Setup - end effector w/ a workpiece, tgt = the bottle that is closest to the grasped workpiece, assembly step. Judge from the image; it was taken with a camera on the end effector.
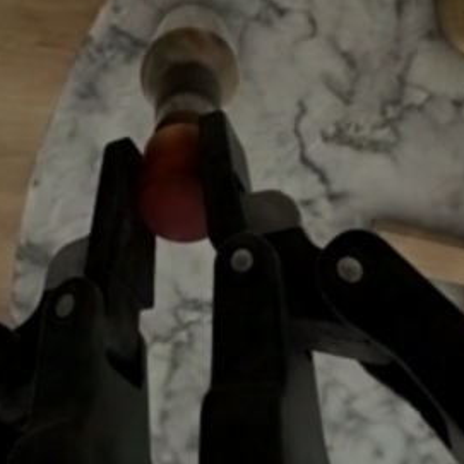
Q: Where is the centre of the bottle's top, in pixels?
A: (185, 143)

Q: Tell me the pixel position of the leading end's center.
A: (184, 158)

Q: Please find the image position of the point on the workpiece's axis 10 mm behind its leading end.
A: (182, 182)

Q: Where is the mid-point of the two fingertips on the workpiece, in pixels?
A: (175, 145)

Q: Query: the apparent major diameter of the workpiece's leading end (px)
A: 83

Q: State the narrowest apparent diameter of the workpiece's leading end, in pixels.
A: 68

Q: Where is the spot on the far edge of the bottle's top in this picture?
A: (183, 175)

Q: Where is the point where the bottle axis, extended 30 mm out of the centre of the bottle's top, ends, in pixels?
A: (182, 192)

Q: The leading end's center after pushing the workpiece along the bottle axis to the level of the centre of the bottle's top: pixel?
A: (185, 148)

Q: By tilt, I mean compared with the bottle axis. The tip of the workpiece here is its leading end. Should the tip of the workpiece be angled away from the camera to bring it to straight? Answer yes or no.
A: yes

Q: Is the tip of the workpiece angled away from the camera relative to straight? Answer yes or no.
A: no

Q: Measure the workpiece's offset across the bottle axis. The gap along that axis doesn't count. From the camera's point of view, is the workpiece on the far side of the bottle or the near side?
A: The far side

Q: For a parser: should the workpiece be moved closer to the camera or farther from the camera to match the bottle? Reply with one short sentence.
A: It should be moved closer to the camera.

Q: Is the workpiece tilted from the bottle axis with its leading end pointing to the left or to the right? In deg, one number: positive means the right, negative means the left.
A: 1.2
